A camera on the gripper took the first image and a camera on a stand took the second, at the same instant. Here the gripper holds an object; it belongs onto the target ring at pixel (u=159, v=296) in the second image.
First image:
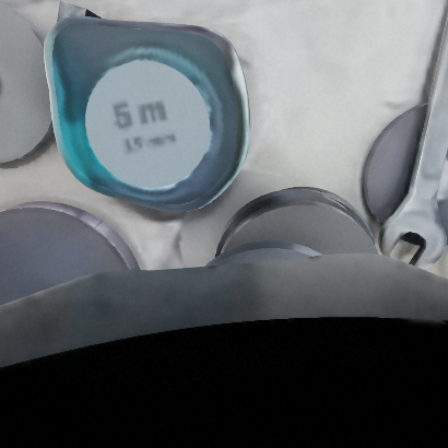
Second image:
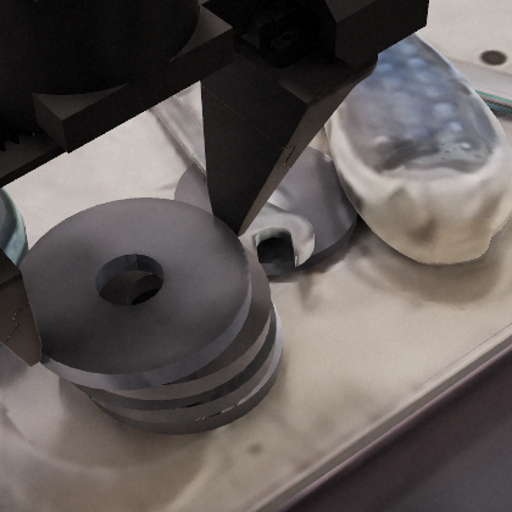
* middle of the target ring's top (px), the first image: (298, 283)
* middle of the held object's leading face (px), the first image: (271, 325)
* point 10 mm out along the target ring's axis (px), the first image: (302, 296)
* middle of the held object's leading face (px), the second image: (133, 295)
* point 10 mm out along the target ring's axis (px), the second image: (157, 276)
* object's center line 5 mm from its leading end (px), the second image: (130, 284)
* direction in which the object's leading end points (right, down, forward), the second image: [0.15, 0.70, 0.70]
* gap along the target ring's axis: 17.4 mm
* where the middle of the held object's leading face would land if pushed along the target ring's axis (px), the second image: (136, 331)
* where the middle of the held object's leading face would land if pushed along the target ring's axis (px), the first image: (267, 301)
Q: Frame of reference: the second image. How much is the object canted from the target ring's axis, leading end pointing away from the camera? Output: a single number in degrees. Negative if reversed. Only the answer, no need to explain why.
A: -0.3
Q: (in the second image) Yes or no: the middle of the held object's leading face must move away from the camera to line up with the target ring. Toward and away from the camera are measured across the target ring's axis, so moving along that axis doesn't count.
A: yes
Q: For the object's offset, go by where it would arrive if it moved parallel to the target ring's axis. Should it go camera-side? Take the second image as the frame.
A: No.
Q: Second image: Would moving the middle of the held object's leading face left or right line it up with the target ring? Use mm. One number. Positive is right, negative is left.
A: 8.5
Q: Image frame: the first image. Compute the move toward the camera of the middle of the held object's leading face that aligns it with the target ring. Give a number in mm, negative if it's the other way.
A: 5.9
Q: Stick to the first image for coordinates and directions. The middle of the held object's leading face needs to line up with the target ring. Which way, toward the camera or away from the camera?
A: toward
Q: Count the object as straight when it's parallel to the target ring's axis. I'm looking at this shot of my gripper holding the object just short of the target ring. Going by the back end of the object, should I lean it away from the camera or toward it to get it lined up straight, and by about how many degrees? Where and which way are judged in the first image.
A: Away from the camera, 2.5°
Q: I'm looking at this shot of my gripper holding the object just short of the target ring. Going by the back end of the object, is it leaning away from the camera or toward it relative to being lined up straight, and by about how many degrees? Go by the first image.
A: Toward the camera, 2.5°
